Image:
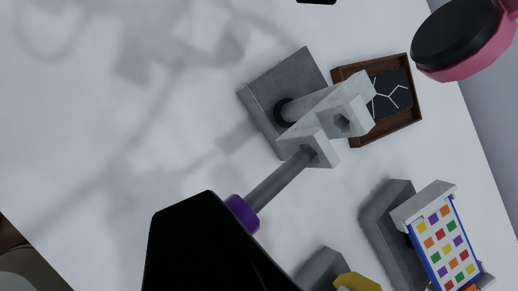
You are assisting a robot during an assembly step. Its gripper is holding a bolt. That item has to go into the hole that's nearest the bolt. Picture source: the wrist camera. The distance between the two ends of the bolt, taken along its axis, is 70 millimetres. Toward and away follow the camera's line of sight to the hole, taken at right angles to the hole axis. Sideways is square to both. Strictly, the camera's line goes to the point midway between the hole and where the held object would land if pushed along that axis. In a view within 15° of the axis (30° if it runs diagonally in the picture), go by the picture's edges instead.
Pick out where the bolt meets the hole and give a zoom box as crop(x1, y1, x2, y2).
crop(240, 120, 340, 220)
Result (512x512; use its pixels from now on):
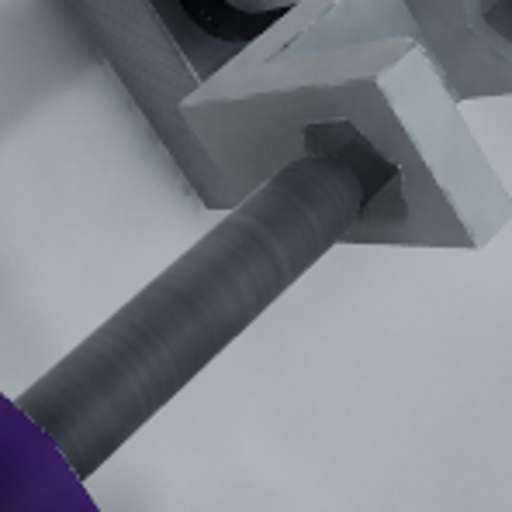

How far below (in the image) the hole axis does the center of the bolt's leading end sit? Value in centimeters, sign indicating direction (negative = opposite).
-0.03

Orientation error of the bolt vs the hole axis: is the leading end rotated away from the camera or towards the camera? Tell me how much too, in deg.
Away, 5.7 deg

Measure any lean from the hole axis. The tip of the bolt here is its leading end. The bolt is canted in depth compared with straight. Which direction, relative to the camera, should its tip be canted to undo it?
Toward the camera

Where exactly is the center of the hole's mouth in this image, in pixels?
(352, 169)

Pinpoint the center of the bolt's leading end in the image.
(336, 179)

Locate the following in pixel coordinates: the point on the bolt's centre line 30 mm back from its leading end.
(101, 392)

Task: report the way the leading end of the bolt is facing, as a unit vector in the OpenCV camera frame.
[0.70, -0.53, 0.48]

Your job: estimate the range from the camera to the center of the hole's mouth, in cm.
11.2 cm

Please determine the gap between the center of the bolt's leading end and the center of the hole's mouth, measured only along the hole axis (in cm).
0.19 cm

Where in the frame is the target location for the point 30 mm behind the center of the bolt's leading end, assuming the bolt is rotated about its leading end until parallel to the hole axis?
(97, 405)
